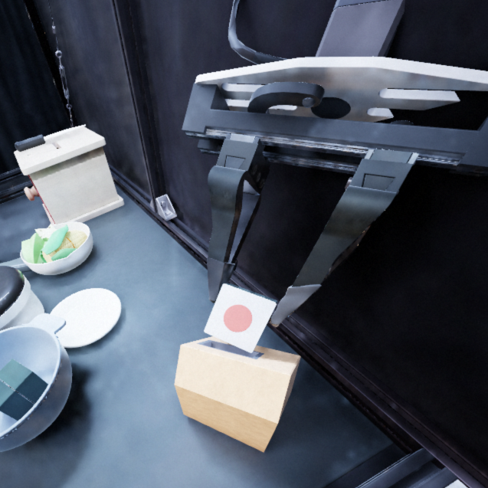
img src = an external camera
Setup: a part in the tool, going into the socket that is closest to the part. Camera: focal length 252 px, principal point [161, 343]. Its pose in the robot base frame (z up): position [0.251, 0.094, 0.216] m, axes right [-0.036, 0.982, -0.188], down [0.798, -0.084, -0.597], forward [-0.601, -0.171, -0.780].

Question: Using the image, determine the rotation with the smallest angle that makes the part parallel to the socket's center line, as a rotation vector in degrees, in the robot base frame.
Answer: [7, -7, 8]

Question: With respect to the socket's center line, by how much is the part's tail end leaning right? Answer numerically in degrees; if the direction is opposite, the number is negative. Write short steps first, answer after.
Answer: Leading end at [229, 339]
30 mm back along its center line: [247, 300]
If it were straight, that would be at [238, 297]
The difference has a component of 9.3 px right
At about 1.52 px/mm, that's 9.3 / 1.52 = 6.1 mm
Its tail end leans asin(6.1 / 30) = 12° that way, so its leading end points left
Answer: 12

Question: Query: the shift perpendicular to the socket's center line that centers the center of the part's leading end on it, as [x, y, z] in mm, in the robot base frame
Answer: [0.5, 1.4, 0.0]

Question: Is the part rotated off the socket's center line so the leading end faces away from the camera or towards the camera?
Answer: away

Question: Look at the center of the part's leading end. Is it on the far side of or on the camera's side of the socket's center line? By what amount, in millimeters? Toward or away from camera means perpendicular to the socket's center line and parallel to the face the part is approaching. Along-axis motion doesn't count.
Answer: Unclear from this view: probably between 5.0 mm to the camera's side and 10.0 mm to the far side. A closer look or another angle would help.

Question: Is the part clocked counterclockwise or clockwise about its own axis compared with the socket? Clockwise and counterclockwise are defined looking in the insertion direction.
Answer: counterclockwise

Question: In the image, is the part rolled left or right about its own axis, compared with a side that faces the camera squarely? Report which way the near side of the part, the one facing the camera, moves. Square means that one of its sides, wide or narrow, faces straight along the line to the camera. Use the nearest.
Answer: left

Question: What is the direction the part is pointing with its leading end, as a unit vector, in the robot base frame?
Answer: [0.50, -0.43, -0.75]
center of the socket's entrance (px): [230, 348]
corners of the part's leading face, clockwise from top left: [203, 331], [210, 327], [255, 347], [251, 353]
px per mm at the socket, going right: 1.4
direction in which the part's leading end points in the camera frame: [-0.30, 0.88, 0.36]
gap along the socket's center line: 6.3 mm
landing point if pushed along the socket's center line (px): [228, 348]
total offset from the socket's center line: 1.5 mm
